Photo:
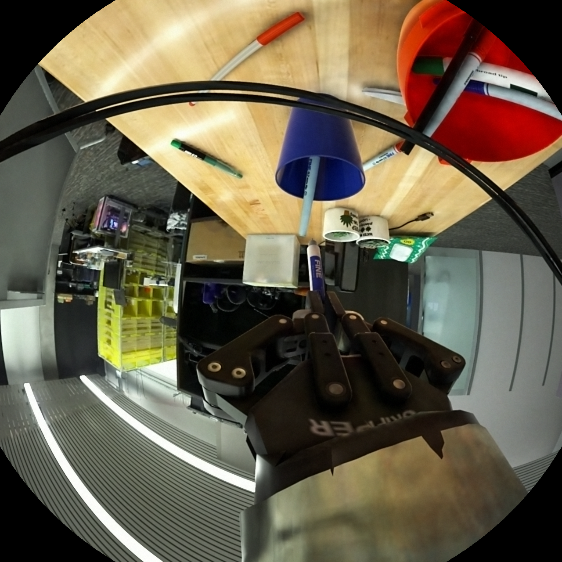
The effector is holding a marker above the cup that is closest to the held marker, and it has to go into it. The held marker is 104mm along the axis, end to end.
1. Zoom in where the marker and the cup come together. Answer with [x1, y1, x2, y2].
[240, 100, 410, 270]
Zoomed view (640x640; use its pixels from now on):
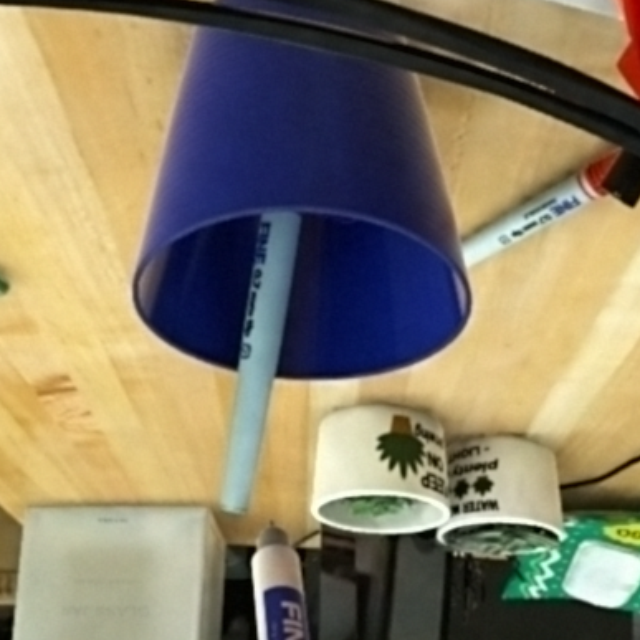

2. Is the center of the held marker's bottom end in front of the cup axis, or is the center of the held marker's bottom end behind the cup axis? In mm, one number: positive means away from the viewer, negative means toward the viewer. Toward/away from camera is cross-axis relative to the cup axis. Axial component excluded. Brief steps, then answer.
Leading end at x=271, y=520, cup at x=301, y=308
Gap along the axis ≈ 44.7 mm
Pushed straight in, it lands at x=276, y=366
Its miss has a component of 58.8 px away from the viewer
Scale that way ≈ 1.82 px/mm
Offset = 58.8 / 1.82 = 32.3 mm
Answer: 32.3

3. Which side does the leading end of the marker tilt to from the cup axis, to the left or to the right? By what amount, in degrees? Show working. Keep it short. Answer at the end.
Leading end at x=271, y=520
30 mm back along its center line: x=280, y=606
If it were straight, that would be at x=265, y=634
The difference has a component of 13.1 px to the right
At about 4.08 px/mm, that's 13.1 / 4.08 = 3.2 mm
Its back end leans asin(3.2 / 30) = 6° that way, so its leading end points to the left
Answer: 6 deg left

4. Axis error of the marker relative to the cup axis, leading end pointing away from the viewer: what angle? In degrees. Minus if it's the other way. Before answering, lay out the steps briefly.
If it were straight, the marker would be seen about 74° from end-on
It's seen about 42° from end-on
Its back end leans 74 - 42 = 32° toward the viewer, so its leading end points away from the viewer
Answer: 32

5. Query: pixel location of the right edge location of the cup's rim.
x=463, y=319

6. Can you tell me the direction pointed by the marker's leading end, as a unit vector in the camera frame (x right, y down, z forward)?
[0.02, -0.80, 0.60]
